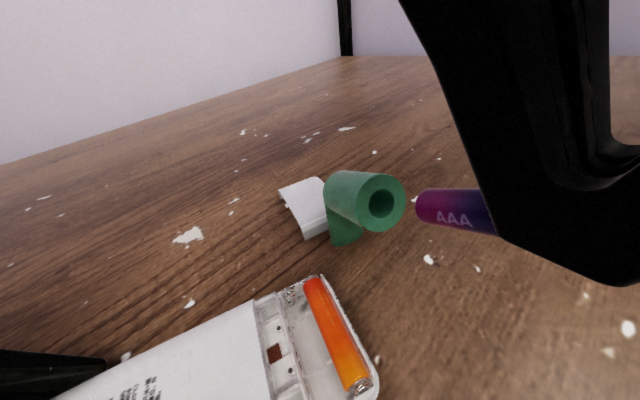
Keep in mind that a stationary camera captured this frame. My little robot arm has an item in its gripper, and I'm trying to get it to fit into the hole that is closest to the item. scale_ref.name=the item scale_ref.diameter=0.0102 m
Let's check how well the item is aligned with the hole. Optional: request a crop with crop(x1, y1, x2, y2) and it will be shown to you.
crop(330, 120, 520, 310)
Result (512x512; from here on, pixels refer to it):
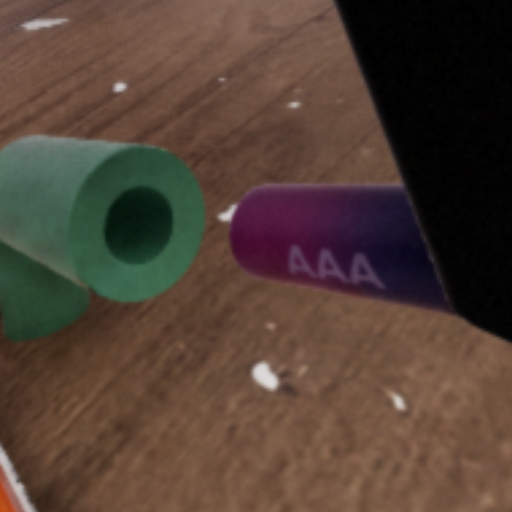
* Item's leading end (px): (261, 231)
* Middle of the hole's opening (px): (139, 226)
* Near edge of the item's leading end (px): (225, 221)
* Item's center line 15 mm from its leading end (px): (403, 244)
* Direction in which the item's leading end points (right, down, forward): [-0.35, -0.05, 0.94]
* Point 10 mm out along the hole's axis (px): (183, 239)
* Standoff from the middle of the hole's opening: 23 mm
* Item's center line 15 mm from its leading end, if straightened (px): (397, 265)
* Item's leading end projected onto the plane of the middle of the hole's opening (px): (140, 202)
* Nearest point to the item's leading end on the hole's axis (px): (258, 263)

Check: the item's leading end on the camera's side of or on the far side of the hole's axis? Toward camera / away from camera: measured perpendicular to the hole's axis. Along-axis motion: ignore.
Camera's side

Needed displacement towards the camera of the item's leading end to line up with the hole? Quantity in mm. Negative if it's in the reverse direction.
-1

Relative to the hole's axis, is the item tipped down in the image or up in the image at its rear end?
Up

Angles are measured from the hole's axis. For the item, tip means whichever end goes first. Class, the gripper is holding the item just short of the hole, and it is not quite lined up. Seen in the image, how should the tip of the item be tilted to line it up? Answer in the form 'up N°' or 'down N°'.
up 6.8°
